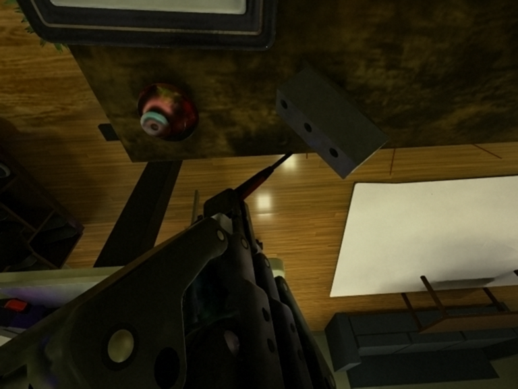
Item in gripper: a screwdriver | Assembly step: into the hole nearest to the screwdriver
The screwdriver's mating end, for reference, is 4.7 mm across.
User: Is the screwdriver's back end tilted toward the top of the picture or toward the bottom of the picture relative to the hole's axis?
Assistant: down
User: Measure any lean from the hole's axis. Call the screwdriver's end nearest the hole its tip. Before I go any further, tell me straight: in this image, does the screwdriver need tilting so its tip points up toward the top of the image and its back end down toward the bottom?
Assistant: No
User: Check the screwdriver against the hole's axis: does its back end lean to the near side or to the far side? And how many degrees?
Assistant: far side, 7 degrees
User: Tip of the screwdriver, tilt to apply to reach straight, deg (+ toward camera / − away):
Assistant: -7°
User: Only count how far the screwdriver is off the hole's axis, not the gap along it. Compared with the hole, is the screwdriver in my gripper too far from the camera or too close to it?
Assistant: It's too close to the camera.
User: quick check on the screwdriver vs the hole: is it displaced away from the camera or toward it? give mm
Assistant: toward the camera, 3.1 mm
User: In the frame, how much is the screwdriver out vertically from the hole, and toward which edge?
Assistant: 6.1 mm, toward the bottom edge
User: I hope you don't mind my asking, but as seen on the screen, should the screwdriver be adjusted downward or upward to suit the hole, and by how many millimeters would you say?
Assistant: Upward, 6.1 mm
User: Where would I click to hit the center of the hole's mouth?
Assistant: (307,127)
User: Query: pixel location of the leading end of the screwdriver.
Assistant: (291,152)
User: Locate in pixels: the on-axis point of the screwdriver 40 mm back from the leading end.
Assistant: (242,192)
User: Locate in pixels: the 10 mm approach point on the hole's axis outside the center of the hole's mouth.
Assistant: (296,136)
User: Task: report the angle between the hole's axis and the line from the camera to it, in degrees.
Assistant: 61 degrees
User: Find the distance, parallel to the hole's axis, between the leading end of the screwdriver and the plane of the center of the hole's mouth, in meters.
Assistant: 0.0204 m
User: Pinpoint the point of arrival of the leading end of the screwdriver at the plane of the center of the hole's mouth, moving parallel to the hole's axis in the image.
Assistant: (315,133)
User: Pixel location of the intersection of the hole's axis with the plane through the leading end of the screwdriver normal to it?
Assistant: (284,145)
